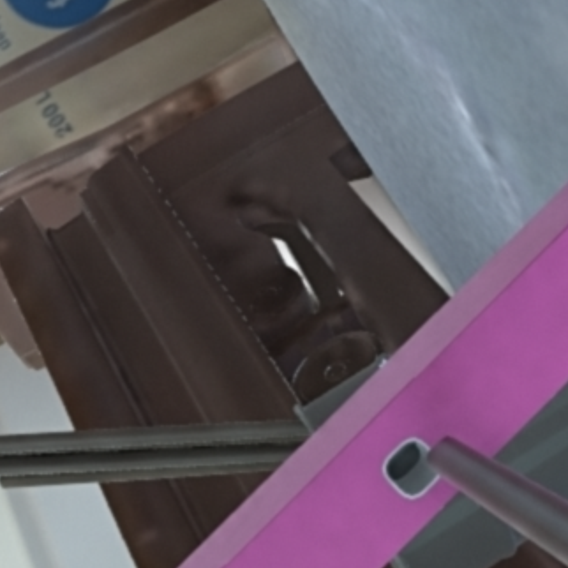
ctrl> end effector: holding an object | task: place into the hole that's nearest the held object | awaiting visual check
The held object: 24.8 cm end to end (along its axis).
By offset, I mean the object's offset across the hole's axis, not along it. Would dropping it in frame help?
Yes
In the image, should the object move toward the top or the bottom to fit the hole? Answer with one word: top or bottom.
bottom
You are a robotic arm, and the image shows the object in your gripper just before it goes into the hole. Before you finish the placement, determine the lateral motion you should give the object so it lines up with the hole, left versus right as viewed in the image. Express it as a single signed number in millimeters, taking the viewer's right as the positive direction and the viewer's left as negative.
-3.7 mm
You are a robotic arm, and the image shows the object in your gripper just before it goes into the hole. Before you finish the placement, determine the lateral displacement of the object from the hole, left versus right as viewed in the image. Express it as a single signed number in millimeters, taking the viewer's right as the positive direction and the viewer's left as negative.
+3.7 mm
